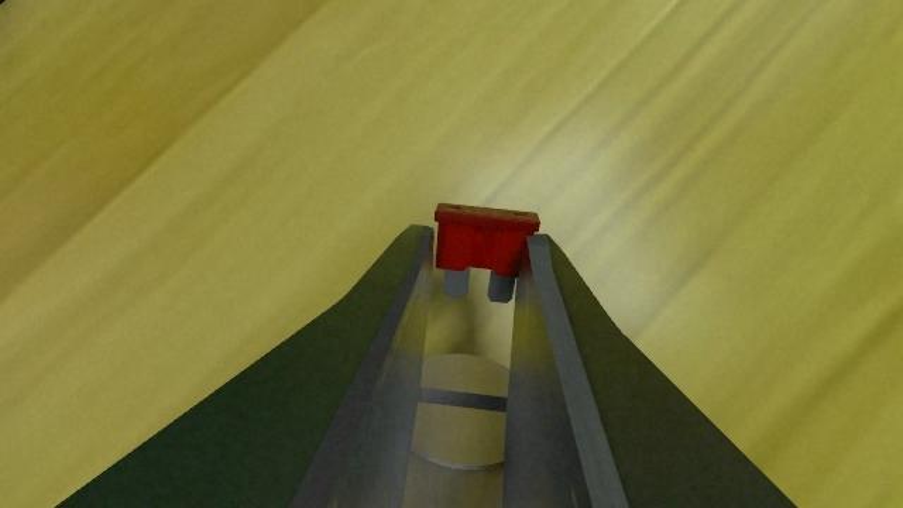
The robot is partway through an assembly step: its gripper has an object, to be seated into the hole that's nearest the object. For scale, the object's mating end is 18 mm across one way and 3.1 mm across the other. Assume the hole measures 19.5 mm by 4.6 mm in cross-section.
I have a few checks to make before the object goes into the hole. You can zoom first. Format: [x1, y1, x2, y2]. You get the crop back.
[350, 148, 710, 508]
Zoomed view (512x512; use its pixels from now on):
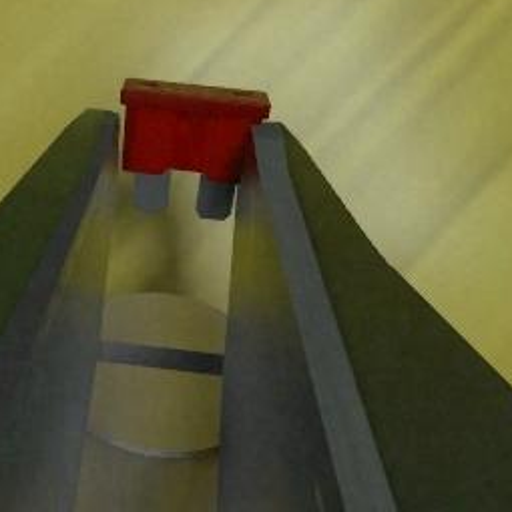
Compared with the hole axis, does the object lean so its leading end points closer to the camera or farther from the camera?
Farther
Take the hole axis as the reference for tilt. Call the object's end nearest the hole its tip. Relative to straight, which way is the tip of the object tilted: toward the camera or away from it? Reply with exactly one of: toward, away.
away
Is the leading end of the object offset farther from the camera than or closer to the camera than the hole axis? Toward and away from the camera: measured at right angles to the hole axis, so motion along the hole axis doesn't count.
Farther
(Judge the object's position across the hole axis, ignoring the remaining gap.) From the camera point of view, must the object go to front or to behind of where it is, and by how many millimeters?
To front, 6 mm
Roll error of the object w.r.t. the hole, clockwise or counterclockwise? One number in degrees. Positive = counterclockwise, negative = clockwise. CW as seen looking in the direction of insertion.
-1
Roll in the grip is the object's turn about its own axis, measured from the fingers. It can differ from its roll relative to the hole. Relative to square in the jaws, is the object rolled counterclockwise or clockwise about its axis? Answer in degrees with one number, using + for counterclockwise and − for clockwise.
0
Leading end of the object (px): (180, 215)
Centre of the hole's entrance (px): (162, 357)
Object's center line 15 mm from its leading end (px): (192, 121)
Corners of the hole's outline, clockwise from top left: (100, 339), (226, 354), (228, 376), (95, 360)
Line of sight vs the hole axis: 49 degrees
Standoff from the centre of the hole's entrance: 21 mm
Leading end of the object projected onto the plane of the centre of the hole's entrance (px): (166, 331)
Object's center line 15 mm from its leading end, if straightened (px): (192, 118)
